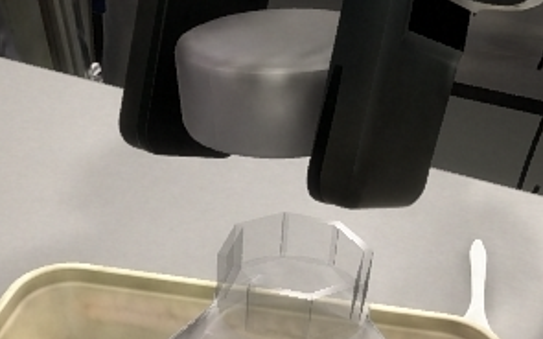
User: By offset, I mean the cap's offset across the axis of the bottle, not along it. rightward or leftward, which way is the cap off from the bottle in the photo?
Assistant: leftward

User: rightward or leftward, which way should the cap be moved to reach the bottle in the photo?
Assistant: rightward

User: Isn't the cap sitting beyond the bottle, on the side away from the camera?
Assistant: Yes

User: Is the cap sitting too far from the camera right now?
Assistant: Yes

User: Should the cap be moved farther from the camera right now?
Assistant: No

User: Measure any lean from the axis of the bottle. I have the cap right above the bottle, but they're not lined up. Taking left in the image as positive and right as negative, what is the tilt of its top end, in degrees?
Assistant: 6.5°

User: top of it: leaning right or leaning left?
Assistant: left
